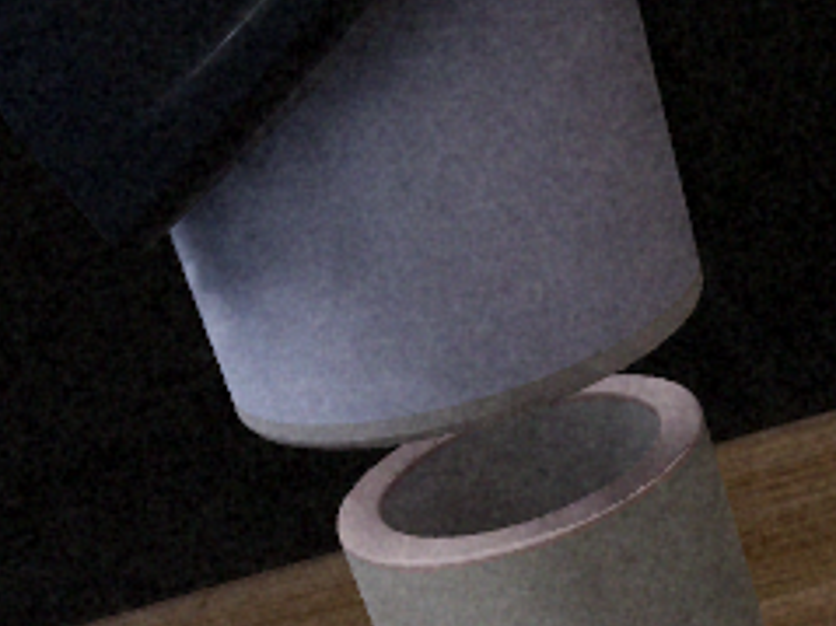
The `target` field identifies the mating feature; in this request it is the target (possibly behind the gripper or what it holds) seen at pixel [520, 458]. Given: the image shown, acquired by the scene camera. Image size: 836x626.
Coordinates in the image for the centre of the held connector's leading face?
[477, 339]

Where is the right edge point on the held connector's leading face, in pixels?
[699, 272]

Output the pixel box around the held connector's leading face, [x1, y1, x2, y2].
[240, 249, 705, 455]

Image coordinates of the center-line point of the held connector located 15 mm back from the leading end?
[417, 142]

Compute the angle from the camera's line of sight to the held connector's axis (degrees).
71 degrees

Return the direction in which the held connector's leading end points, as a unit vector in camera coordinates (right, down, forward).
[0.20, 0.92, 0.33]

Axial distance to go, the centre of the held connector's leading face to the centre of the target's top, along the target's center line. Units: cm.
0.8 cm

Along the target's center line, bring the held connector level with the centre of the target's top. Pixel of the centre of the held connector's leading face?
[512, 442]

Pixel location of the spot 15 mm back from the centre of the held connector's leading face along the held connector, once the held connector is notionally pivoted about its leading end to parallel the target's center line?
[411, 143]

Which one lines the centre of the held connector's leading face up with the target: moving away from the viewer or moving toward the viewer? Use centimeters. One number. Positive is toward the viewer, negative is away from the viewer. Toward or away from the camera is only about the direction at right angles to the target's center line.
0.3

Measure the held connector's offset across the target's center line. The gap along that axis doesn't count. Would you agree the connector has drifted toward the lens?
No

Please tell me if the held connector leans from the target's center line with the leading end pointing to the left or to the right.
Left

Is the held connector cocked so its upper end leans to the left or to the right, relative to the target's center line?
Right

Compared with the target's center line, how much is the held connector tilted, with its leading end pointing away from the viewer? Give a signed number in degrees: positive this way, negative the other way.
1

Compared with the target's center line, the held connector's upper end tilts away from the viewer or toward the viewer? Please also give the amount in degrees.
Toward, 1 degree
